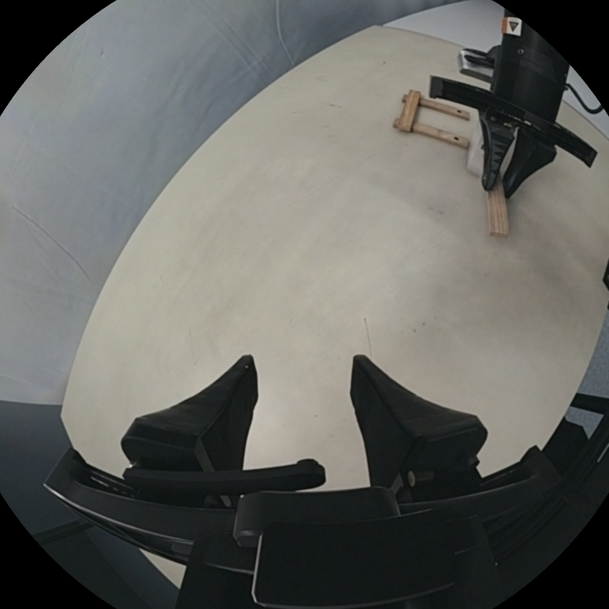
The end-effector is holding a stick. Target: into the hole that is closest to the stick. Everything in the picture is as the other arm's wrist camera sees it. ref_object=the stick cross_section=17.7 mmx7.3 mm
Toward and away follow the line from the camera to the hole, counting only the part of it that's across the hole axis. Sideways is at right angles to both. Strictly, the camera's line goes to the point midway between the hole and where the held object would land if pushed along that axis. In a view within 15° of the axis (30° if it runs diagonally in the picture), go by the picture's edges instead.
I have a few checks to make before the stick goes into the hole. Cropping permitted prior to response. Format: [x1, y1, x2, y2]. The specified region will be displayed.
[430, 130, 530, 230]
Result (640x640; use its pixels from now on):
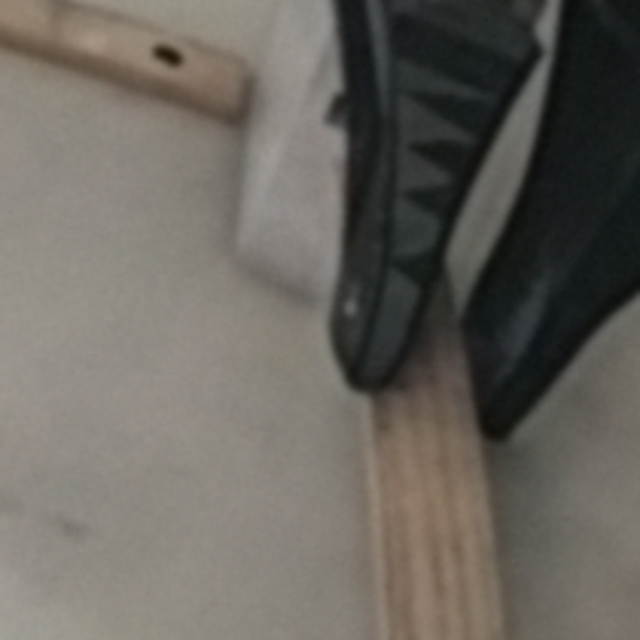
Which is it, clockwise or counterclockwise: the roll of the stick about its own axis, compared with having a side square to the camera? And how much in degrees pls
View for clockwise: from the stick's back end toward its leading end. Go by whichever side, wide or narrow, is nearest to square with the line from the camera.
14 degrees clockwise
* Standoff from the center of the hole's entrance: 14 mm
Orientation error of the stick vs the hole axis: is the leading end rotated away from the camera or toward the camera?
Away
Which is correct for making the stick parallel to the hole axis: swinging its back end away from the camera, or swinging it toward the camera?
Away
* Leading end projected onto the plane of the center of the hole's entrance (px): (378, 128)
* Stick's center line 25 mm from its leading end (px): (395, 268)
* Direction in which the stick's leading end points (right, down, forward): [0.32, -0.92, 0.21]
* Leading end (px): (378, 178)
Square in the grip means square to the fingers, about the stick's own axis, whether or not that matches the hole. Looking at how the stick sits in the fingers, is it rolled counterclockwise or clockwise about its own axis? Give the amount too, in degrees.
16 degrees counterclockwise
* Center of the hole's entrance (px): (376, 127)
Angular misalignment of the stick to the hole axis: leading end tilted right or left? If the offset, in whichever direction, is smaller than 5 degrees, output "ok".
Left
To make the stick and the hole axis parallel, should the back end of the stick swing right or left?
Left
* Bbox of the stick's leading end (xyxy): [330, 156, 426, 200]
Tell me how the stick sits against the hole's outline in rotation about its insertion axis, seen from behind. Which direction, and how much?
Counterclockwise, 14 degrees
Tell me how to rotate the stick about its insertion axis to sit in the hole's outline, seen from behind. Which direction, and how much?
Clockwise, 14 degrees
